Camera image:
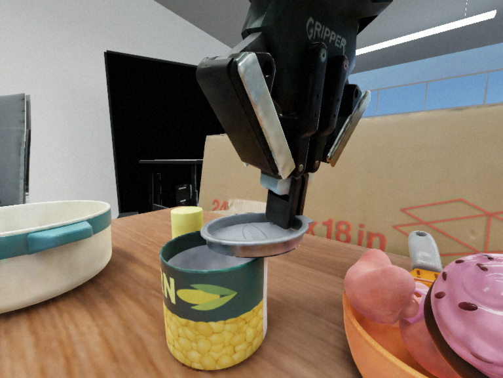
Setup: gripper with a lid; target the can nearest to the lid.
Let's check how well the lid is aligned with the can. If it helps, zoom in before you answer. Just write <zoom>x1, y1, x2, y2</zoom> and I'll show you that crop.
<zoom>100, 98, 380, 378</zoom>
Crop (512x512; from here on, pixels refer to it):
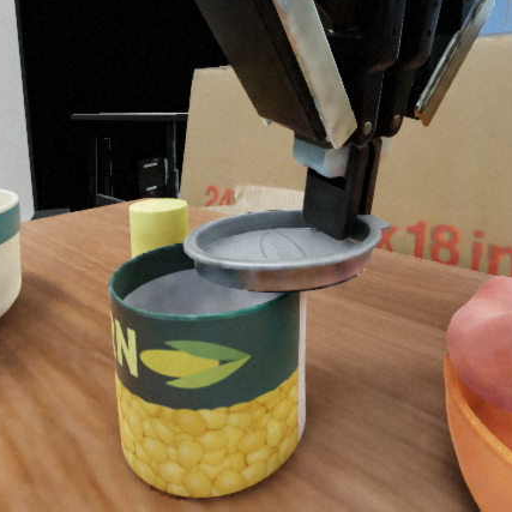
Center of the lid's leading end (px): (282, 256)
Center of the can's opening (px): (211, 268)
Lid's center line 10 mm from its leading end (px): (281, 228)
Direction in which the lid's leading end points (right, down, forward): [0.03, 0.99, 0.13]
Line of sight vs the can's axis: 68°
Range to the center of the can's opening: 14.1 cm
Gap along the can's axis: 3.1 mm
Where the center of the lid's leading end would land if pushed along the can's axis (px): (282, 264)
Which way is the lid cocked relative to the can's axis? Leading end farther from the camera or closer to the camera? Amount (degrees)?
1° closer
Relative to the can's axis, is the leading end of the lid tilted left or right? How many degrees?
1° right
